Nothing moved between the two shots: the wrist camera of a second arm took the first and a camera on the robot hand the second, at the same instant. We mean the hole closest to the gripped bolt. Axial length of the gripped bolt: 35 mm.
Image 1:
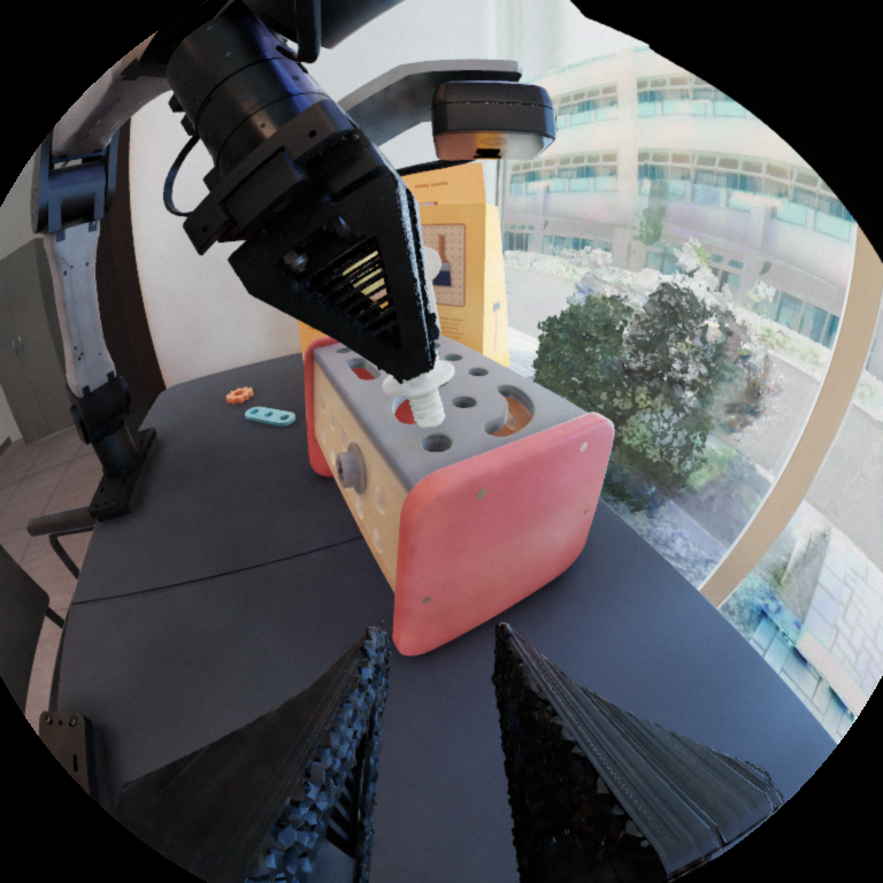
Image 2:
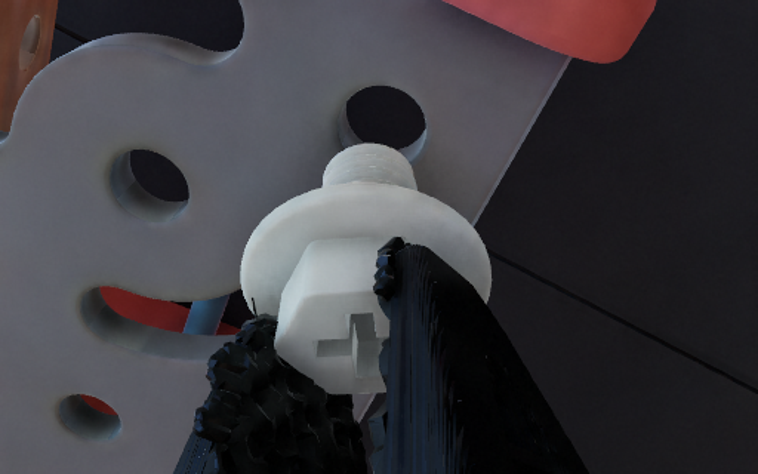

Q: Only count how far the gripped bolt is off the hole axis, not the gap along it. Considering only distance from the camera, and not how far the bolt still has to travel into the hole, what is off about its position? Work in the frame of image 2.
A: It is too far from the camera
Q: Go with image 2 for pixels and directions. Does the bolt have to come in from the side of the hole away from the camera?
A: Yes
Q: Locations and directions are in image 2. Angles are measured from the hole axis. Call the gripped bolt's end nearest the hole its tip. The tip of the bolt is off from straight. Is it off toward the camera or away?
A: toward
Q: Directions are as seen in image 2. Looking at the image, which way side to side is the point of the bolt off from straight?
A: Left
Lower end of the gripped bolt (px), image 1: (431, 422)
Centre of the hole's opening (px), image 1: (436, 442)
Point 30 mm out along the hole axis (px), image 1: (436, 388)
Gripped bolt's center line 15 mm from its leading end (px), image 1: (423, 395)
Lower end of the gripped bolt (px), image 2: (370, 172)
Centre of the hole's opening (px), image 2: (381, 130)
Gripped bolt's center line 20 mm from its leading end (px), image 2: (367, 259)
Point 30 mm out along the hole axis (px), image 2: (353, 211)
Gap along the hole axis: 10.4 mm
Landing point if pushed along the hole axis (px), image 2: (379, 147)
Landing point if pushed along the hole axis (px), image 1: (431, 440)
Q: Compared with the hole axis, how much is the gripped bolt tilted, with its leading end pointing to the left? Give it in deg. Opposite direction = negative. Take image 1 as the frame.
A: -13.9
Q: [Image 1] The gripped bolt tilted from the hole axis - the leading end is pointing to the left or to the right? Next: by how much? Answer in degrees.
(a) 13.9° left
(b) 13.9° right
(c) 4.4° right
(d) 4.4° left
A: b
